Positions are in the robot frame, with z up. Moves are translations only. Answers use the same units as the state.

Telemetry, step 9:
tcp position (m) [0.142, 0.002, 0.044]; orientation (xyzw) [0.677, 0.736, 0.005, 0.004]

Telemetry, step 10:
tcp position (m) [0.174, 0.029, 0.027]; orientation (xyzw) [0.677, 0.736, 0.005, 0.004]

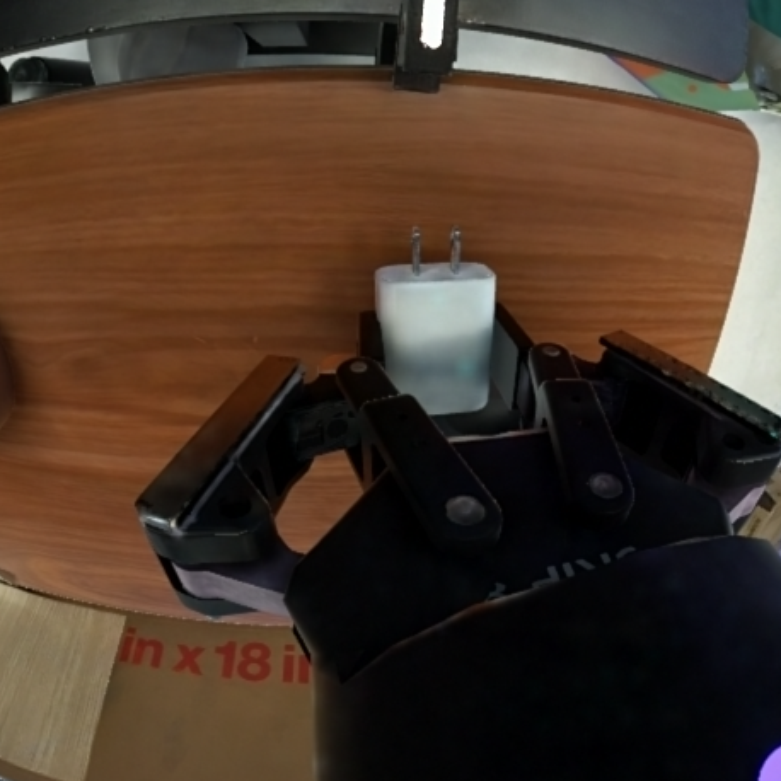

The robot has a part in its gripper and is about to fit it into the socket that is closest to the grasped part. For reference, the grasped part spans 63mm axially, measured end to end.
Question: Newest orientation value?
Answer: [0.677, 0.736, 0.005, 0.004]
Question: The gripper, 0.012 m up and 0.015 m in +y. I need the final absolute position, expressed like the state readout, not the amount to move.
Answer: [0.174, 0.044, 0.039]
